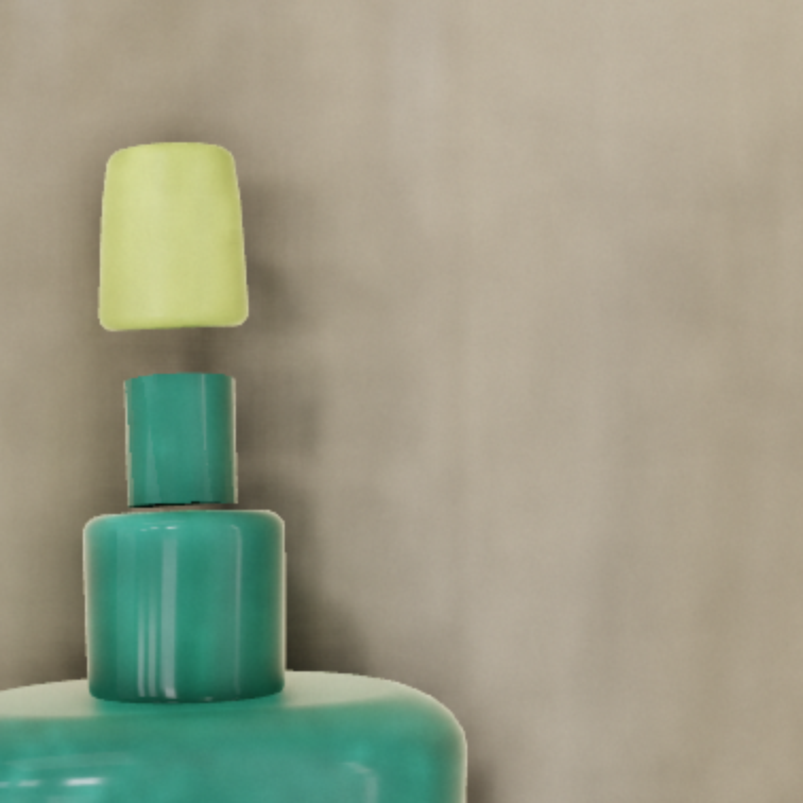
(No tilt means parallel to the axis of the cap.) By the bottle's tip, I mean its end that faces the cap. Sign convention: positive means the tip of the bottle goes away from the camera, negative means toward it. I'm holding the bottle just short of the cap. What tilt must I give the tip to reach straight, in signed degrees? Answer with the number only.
-11
